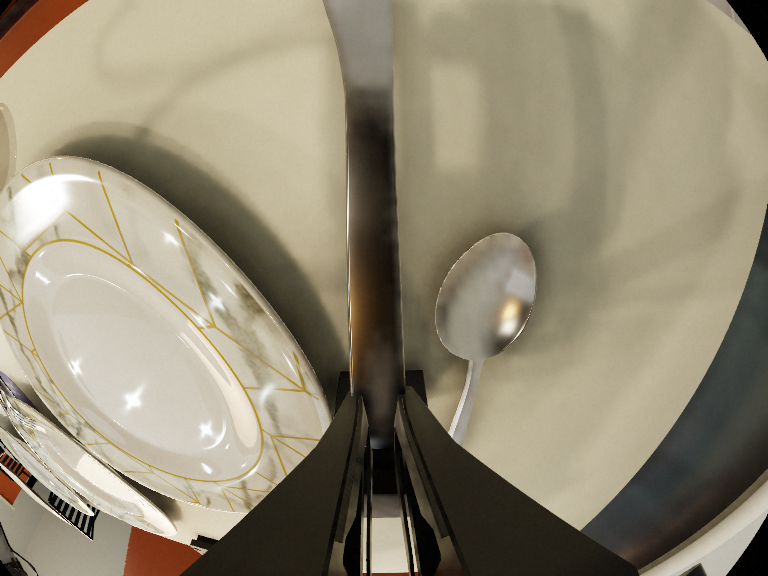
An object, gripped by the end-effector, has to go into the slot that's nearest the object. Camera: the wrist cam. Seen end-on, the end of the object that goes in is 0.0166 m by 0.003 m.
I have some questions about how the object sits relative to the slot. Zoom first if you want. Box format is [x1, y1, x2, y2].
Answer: [290, 300, 510, 520]
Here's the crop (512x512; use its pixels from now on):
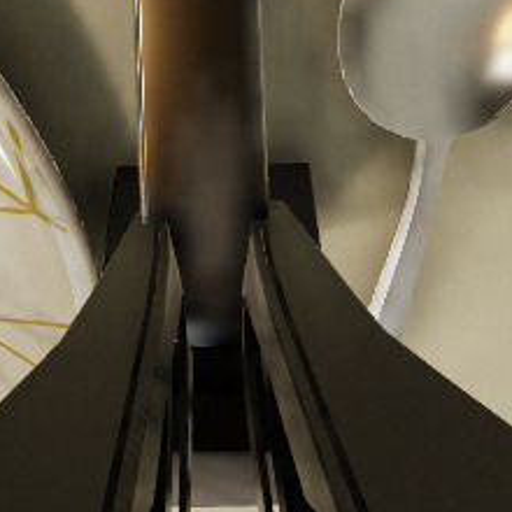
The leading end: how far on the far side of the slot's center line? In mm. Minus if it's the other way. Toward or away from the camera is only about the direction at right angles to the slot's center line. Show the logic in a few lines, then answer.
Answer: Leading end at (211, 339), slot at (224, 371)
Gap along the axis ≈ 3.1 mm
Pushed straight in, it lands at (212, 351)
Its miss has a component of 21.4 px away from the camera
Scale that way ≈ 5.52 px/mm
Offset = 21.4 / 5.52 = 3.9 mm
Final answer: 3.9
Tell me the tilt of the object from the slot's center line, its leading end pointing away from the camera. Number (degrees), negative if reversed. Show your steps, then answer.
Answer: Leading end at (211, 339)
50 mm back along its center line: (195, 44)
If it were straight, that would be at (197, 58)
The difference has a component of 14.0 px away from the camera
At about 5.31 px/mm, that's 14.0 / 5.31 = 2.6 mm
Its back end leans asin(2.6 / 50) = 3° that way, so its leading end points toward the camera
Final answer: -3
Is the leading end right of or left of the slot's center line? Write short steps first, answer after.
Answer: Leading end at (211, 339), slot at (224, 371)
Gap along the axis ≈ 3.1 mm
Pushed straight in, it lands at (212, 351)
Its miss has a component of 11.9 px left
Scale that way ≈ 6.86 px/mm
Offset = 11.9 / 6.86 = 1.7 mm
Final answer: left
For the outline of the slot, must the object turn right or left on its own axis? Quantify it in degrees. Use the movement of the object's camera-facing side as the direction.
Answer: left, 3°
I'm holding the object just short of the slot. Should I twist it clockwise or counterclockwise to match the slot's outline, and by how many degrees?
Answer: Clockwise, 3 degrees.
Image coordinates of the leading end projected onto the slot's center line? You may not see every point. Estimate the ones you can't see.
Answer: (224, 360)
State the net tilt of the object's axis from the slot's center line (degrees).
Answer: 3°
